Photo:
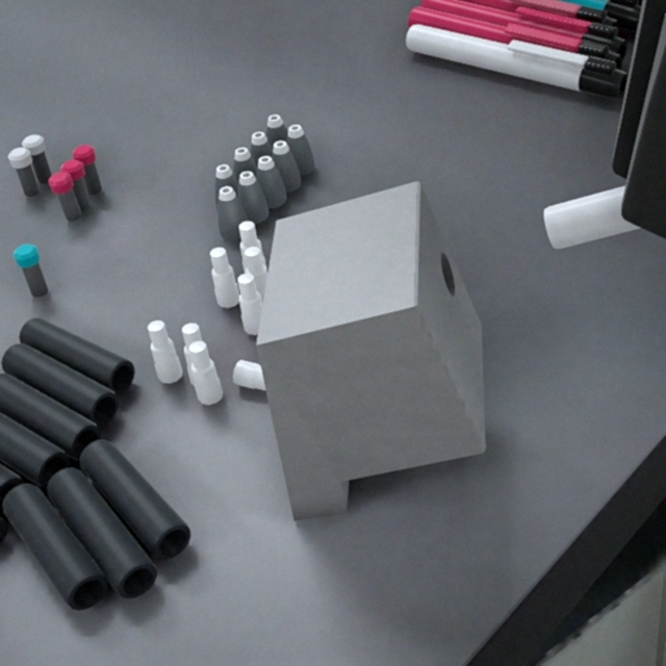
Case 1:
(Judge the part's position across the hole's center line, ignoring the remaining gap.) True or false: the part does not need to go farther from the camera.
True
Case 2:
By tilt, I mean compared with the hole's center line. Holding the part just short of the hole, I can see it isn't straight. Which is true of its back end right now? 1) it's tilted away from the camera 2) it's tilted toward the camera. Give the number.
2
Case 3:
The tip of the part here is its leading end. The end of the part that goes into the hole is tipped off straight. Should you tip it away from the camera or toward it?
toward
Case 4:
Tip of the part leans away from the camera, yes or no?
Yes
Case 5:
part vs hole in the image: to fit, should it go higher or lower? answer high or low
low
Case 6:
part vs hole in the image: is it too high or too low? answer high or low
high
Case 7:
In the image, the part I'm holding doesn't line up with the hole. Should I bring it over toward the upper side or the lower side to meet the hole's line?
lower
